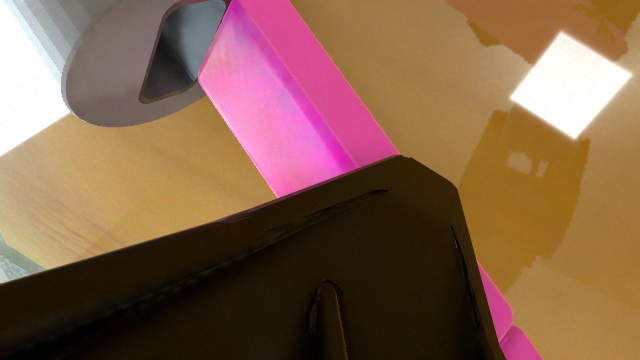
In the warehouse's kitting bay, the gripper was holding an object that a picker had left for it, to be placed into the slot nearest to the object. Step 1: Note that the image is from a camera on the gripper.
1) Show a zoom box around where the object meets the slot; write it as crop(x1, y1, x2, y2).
crop(90, 0, 400, 310)
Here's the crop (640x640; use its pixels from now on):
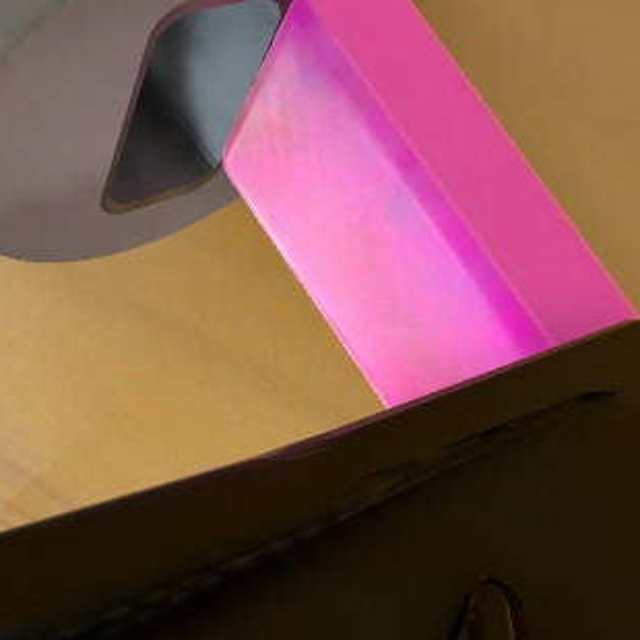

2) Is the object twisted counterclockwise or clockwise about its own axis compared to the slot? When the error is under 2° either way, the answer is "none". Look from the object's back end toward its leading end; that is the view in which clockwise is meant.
none

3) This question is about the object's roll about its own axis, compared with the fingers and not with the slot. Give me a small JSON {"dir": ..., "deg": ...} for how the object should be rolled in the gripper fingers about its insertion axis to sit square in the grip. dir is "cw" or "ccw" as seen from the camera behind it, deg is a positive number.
{"dir": "cw", "deg": 9}

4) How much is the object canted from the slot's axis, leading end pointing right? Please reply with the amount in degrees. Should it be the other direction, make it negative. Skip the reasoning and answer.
1

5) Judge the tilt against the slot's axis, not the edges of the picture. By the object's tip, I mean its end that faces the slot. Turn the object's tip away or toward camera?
away

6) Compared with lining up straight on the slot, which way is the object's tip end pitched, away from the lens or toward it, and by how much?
Toward the lens, 2°

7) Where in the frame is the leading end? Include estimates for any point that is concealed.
(292, 62)

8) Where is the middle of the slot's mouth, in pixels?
(191, 109)

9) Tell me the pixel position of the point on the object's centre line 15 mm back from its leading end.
(391, 204)

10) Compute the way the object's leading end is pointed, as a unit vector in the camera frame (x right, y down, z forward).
[-0.57, -0.81, 0.11]

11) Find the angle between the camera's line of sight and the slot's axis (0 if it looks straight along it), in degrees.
61

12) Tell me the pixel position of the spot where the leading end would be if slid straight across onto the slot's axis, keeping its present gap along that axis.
(204, 126)

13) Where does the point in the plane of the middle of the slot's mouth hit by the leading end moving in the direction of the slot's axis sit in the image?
(279, 45)

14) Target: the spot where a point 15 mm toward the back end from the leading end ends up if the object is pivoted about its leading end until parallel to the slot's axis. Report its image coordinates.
(394, 199)
